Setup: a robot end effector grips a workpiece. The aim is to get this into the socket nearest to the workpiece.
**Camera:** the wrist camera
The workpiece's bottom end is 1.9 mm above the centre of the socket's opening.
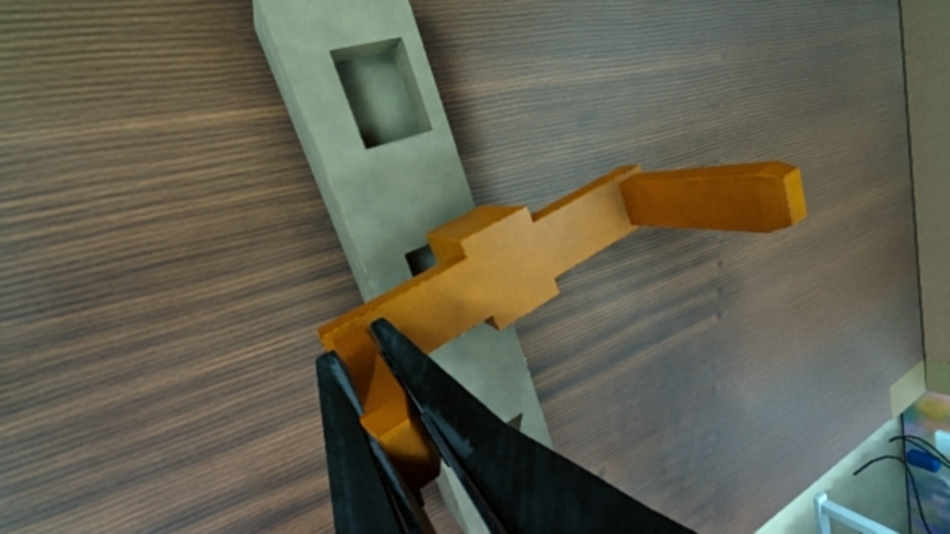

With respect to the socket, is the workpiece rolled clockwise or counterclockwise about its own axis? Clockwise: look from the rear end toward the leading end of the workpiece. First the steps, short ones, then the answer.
Across its leading end, its midline runs from (453, 219) to (485, 292)
Matched to the socket, that would run from (457, 217) to (481, 294)
So it's rolled about 6° counterclockwise
So: counterclockwise
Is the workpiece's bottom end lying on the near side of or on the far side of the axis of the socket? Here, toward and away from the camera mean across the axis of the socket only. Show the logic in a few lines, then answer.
Leading end at (469, 256), socket at (450, 281)
Gap along the axis ≈ 1.9 mm
Pushed straight in, it lands at (467, 256)
Its miss has a component of 12.5 px to the far side
Scale that way ≈ 2.7 px/mm
Offset = 12.5 / 2.7 = 4.6 mm
So: far side
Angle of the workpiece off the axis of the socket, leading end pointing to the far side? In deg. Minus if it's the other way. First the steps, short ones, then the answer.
Leading end at (469, 256)
50 mm back along its center line: (553, 280)
If it were straight, that would be at (558, 266)
The difference has a component of 3.0 px to the near side
At about 3.5 px/mm, that's 3.0 / 3.5 = 0.9 mm
Its rear end leans asin(0.9 / 50) = 1° that way, so its leading end points to the far side
So: 1
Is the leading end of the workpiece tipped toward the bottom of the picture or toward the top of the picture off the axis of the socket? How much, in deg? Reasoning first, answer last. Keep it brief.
Leading end at (469, 256)
50 mm back along its center line: (553, 280)
If it were straight, that would be at (558, 266)
The difference has a component of 14.7 px toward the bottom of the picture
At about 4.26 px/mm, that's 14.7 / 4.26 = 3.5 mm
Its rear end leans asin(3.5 / 50) = 4° that way, so its leading end points toward the top of the picture
So: up, 4 degrees
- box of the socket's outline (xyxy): [404, 229, 492, 335]
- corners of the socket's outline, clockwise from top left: (404, 254), (466, 229), (492, 307), (434, 335)
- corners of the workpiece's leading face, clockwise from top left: (424, 233), (481, 205), (510, 277), (458, 307)
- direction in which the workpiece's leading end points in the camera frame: [-0.40, -0.13, 0.91]
